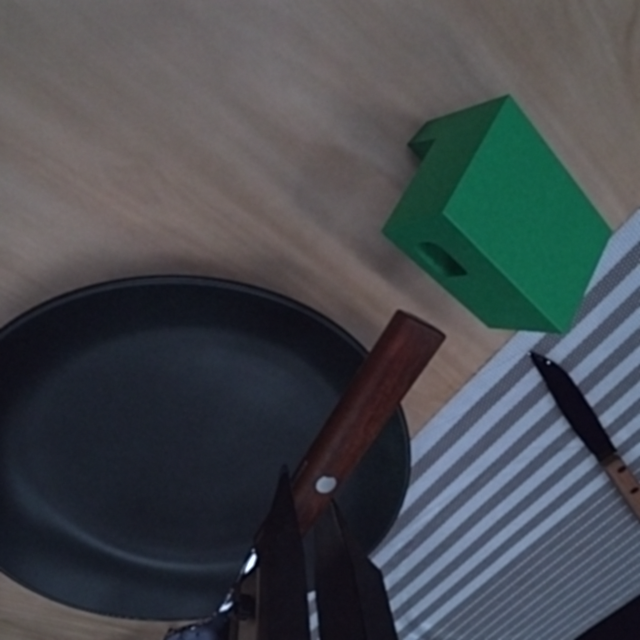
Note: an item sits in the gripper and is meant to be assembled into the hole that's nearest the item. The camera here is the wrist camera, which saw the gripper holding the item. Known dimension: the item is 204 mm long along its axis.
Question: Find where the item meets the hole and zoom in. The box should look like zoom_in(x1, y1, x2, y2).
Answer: zoom_in(240, 200, 590, 550)
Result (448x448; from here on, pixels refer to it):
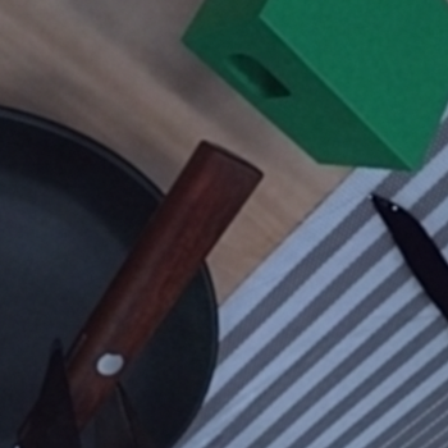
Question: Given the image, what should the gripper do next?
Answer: Swing the item's rear end 5 deg right and 20 deg closer to the camera, pivoting on its leading end. Move the item 4.1 mm left and 2.0 mm closer to the camera. Then guide it straight in.
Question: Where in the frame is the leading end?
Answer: [233, 152]
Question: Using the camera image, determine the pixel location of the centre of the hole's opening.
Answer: [254, 76]
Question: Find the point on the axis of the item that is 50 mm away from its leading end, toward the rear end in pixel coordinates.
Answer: [126, 313]
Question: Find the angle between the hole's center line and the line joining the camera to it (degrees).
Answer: 63 deg
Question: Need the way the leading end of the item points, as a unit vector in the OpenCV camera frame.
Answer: [0.51, -0.84, -0.18]
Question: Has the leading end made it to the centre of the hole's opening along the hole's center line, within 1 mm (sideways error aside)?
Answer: No
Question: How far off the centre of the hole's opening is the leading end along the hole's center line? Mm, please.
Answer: 19.2 mm
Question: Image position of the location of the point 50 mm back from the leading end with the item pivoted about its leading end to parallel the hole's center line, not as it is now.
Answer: [130, 342]
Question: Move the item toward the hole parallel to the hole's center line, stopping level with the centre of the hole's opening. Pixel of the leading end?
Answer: [268, 87]
